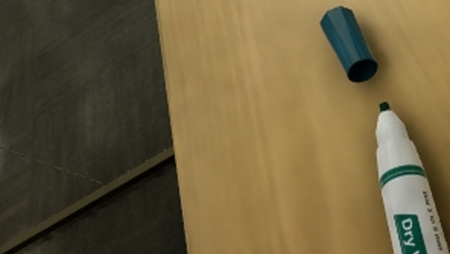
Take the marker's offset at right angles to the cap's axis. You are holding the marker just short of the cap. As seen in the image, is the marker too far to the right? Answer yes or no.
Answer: Yes

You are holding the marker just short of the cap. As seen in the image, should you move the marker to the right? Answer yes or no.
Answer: No

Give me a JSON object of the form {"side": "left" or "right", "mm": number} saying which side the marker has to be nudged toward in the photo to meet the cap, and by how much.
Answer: {"side": "left", "mm": 2.0}

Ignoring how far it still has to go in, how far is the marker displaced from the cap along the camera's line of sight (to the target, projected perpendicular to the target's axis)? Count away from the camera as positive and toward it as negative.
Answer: +2.9 mm

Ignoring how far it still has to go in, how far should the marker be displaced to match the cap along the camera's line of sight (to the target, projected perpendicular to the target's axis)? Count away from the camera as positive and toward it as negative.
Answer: -2.9 mm

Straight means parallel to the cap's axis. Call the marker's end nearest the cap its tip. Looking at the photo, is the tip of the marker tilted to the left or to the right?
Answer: To the right.

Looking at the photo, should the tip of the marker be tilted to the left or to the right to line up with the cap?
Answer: To the left.

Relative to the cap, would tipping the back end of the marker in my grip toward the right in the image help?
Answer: Yes
